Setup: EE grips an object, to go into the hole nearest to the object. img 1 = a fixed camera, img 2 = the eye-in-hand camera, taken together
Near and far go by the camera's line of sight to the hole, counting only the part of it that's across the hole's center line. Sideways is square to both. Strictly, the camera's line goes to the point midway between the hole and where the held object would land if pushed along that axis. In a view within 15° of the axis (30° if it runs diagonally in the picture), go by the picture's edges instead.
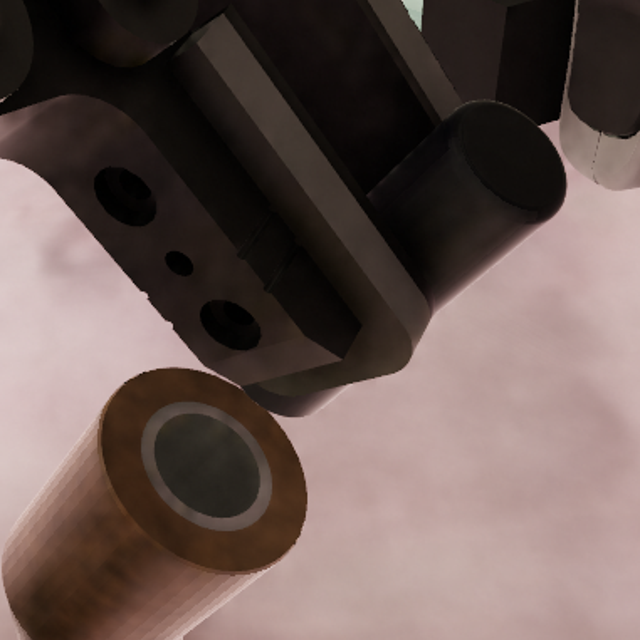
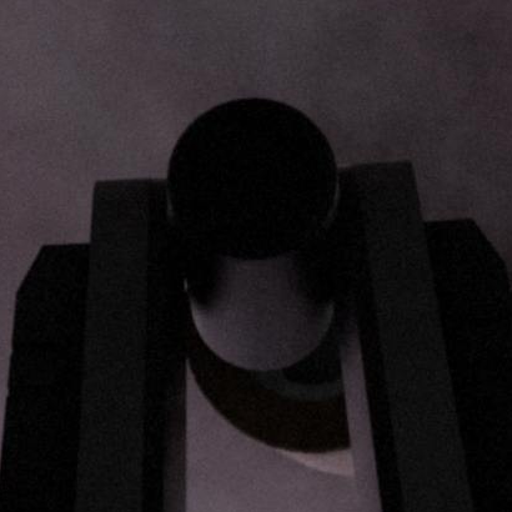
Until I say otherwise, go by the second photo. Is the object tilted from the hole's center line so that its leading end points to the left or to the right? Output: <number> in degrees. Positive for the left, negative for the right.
9
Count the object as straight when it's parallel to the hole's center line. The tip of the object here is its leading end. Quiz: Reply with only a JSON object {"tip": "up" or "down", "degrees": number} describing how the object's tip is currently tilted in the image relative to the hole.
{"tip": "down", "degrees": 2}
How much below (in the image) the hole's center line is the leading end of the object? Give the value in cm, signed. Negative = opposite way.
0.21
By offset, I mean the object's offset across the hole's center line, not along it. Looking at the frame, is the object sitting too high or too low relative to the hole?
Too low
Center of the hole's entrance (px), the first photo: (208, 464)
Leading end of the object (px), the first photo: (281, 362)
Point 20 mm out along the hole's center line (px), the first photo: (282, 389)
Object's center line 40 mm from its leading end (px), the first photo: (488, 177)
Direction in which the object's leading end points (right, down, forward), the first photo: [-0.36, 0.37, 0.86]
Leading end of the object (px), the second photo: (262, 300)
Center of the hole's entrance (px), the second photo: (311, 316)
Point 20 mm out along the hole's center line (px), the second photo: (285, 283)
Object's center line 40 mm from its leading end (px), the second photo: (252, 186)
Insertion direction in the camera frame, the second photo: [0.24, 0.24, 0.94]
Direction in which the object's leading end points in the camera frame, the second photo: [0.08, 0.28, 0.96]
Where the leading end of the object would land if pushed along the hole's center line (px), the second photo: (293, 333)
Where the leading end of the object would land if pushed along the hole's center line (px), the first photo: (203, 445)
